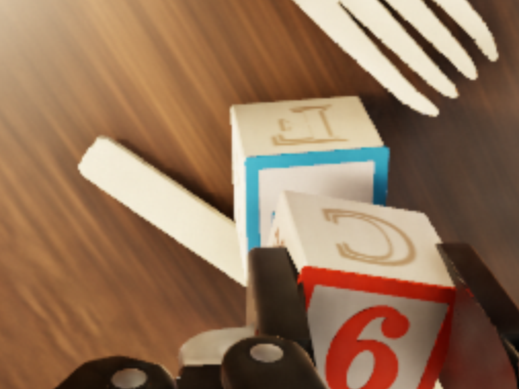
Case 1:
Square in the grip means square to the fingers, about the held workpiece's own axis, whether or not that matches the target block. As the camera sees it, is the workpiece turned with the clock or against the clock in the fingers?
with
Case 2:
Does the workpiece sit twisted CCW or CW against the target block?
It sits twisted 15° CW.
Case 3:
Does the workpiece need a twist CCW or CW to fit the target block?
It needs a 15° twist CCW.
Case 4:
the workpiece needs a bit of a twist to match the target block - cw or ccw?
ccw
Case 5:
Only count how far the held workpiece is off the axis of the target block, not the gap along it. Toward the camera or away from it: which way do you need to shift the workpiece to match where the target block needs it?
Toward
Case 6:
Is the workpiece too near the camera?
No
